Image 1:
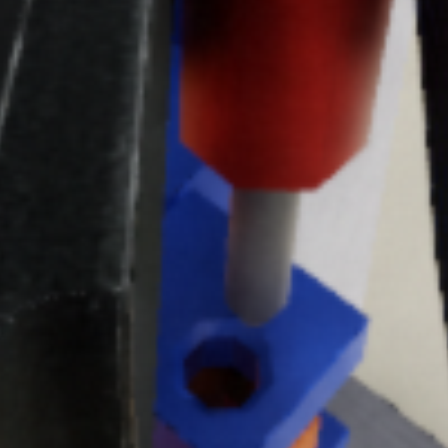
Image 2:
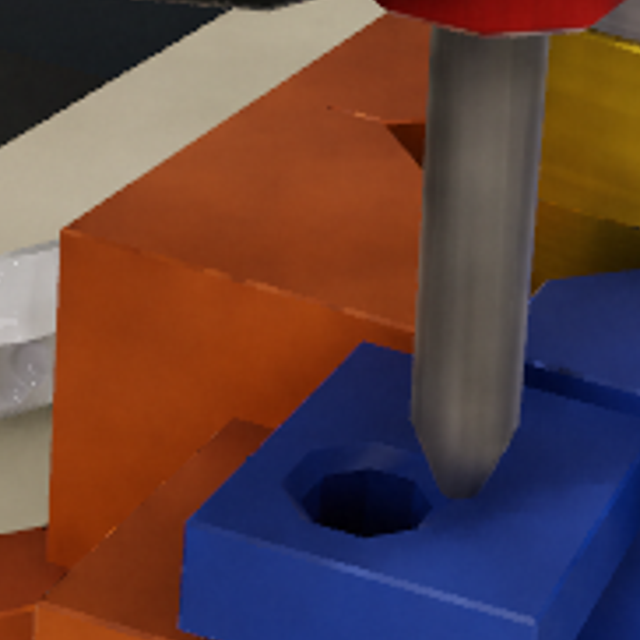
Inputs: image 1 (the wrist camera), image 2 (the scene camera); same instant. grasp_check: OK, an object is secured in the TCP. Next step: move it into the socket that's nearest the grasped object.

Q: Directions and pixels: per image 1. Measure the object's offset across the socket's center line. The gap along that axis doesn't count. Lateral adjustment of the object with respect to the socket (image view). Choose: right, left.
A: Left
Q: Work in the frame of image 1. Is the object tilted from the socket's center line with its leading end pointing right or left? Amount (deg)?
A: 0.3 deg left
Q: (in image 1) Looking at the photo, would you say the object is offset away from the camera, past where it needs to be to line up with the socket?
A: Yes
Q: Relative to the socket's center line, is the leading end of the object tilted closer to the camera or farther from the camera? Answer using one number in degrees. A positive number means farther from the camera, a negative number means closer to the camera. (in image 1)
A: 3.2
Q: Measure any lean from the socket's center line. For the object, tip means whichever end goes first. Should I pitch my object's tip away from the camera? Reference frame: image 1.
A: No.
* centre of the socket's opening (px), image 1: (222, 365)
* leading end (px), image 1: (253, 316)
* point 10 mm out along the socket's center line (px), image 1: (225, 309)
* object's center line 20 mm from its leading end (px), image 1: (264, 205)
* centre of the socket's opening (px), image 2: (369, 488)
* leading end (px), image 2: (460, 490)
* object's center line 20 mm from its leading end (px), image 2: (479, 200)
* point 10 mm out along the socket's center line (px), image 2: (384, 346)
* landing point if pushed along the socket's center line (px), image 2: (458, 506)
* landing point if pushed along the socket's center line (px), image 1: (253, 322)
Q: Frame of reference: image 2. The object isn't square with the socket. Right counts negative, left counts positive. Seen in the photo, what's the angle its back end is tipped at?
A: 3.0°
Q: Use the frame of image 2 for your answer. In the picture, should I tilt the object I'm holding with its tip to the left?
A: Yes
